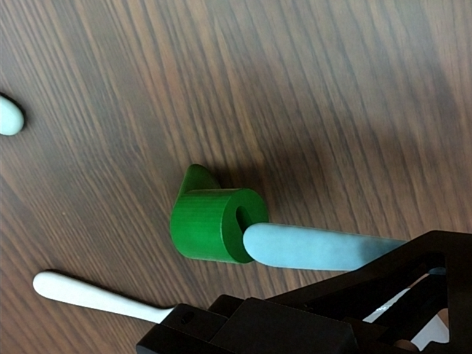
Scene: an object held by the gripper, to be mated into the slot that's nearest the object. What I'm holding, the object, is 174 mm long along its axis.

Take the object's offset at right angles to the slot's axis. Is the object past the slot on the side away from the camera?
No

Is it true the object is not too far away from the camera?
Yes

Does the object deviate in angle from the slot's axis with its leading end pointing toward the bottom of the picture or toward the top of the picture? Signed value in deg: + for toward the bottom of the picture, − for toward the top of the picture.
-1

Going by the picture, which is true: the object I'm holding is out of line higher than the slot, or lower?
lower

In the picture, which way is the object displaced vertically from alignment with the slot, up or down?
Down

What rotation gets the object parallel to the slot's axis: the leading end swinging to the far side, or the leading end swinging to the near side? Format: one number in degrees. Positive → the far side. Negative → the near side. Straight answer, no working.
7

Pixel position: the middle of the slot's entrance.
[246, 225]

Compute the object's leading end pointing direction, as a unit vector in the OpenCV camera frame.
[-0.82, 0.00, 0.57]

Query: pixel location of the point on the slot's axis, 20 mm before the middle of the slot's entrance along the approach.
[278, 227]

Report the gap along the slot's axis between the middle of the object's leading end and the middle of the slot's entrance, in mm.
21 mm

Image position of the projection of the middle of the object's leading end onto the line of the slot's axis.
[279, 227]

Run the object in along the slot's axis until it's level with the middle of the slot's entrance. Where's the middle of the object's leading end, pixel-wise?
[212, 240]
